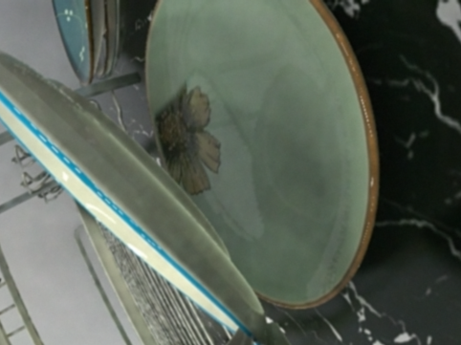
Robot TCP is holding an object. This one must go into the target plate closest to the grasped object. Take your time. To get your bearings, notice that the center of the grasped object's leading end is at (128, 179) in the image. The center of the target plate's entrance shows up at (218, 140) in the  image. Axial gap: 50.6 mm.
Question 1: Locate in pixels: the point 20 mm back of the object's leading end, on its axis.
(100, 208)

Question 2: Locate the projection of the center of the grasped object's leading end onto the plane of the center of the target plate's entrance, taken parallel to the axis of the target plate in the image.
(213, 148)

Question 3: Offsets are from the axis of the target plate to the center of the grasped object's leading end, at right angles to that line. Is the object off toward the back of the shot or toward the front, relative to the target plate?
Toward the back

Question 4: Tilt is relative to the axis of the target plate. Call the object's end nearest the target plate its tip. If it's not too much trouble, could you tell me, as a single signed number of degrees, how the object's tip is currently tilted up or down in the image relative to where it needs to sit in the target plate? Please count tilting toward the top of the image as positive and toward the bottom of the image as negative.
+25°

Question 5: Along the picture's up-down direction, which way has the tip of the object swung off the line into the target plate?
Upward

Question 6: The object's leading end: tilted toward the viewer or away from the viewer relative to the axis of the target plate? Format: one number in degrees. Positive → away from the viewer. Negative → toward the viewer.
-3

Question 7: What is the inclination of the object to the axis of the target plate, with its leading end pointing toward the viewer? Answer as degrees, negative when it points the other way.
3

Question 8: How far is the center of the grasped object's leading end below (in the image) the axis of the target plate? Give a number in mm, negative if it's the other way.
3.2

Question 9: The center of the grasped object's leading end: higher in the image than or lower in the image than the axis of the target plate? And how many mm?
lower, 3.2 mm

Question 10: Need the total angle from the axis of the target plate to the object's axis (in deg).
25 degrees
